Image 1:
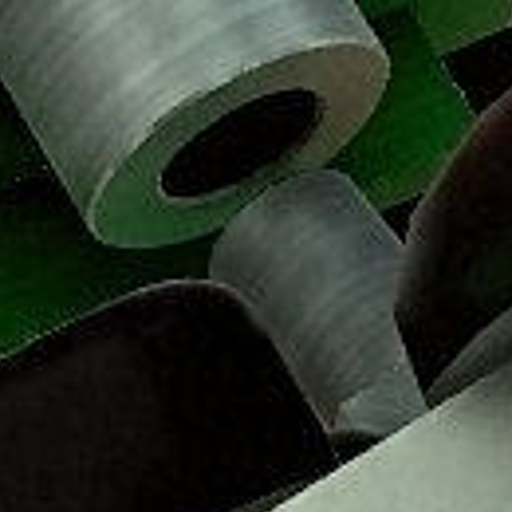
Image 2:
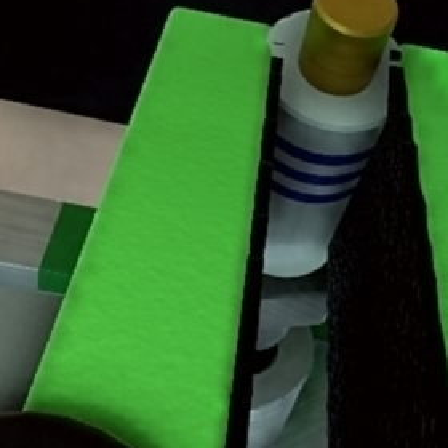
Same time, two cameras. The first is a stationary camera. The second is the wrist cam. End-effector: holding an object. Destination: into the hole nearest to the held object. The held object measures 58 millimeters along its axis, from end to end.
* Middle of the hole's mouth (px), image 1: (240, 146)
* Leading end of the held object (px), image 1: (279, 229)
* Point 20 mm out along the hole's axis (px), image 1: (409, 430)
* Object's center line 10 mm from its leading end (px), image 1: (373, 348)
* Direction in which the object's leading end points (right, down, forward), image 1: [-0.52, -0.70, 0.49]
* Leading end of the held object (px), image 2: (252, 313)
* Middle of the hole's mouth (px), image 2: (240, 338)
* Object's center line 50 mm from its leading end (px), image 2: (333, 73)
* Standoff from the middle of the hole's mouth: 6 mm
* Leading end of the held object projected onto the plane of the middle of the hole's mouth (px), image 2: (244, 337)
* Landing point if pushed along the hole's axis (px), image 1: (233, 151)

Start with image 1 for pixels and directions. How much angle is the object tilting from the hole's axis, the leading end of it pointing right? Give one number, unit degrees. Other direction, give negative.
-6.5

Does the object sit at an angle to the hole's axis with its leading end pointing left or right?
Left

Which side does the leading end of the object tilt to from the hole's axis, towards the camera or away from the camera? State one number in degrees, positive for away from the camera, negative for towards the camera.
11.4
